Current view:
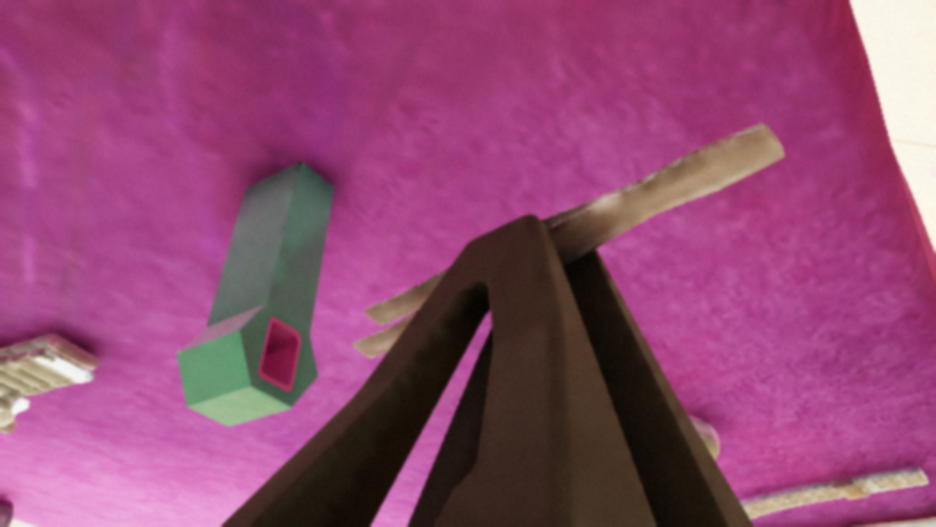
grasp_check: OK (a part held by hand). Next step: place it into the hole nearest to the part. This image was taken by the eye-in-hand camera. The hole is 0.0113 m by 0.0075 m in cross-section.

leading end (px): (365, 334)
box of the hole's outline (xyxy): [260, 320, 299, 387]
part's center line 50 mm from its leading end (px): (586, 226)
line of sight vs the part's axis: 50.2°
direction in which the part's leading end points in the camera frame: [-0.76, 0.39, 0.52]
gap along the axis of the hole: 19.1 mm
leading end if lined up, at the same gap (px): (352, 329)
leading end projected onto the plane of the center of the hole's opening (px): (294, 358)
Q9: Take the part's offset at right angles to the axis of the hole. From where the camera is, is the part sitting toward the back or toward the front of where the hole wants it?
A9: back
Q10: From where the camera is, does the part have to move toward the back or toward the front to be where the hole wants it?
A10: front
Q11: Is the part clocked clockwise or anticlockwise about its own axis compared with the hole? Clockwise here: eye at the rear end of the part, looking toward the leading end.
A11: clockwise
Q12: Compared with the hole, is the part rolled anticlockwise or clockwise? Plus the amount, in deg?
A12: clockwise, 11.2°
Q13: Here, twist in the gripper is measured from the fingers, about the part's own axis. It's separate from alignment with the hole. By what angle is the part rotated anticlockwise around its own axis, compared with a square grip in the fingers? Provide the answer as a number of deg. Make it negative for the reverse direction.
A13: -2.2
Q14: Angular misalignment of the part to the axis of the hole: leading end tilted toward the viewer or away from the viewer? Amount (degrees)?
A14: away, 1.3°
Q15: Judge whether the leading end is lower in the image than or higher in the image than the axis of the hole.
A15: lower
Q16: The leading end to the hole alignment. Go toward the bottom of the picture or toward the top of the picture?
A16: up
